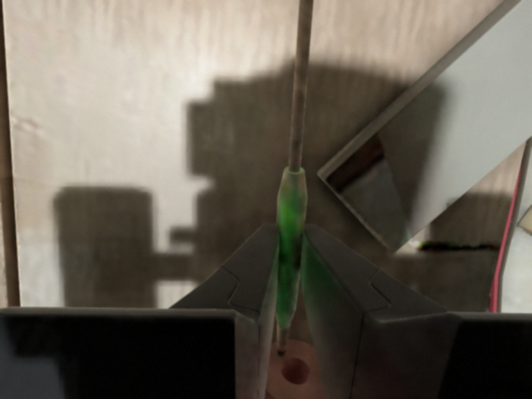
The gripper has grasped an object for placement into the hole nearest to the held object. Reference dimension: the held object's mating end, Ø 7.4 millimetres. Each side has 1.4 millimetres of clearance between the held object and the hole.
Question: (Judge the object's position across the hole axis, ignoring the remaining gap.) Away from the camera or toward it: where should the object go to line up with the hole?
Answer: Toward it
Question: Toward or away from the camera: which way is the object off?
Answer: Away from the camera
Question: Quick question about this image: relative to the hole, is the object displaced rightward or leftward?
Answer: It's displaced leftward.
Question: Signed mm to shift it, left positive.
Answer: -6.2 mm
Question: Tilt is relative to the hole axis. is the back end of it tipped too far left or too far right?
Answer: left
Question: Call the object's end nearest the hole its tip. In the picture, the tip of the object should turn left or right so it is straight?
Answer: left
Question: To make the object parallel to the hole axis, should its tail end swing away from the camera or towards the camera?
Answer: Away
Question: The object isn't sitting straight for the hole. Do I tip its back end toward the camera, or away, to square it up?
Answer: Away
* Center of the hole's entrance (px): (295, 370)
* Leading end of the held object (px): (281, 353)
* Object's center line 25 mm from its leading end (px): (285, 300)
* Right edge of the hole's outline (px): (310, 375)
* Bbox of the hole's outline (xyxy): [280, 357, 310, 384]
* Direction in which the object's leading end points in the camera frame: [-0.03, 0.87, 0.49]
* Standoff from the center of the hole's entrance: 1.2 mm
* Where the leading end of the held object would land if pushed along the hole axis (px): (280, 355)
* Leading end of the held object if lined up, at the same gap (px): (296, 368)
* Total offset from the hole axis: 7.3 mm
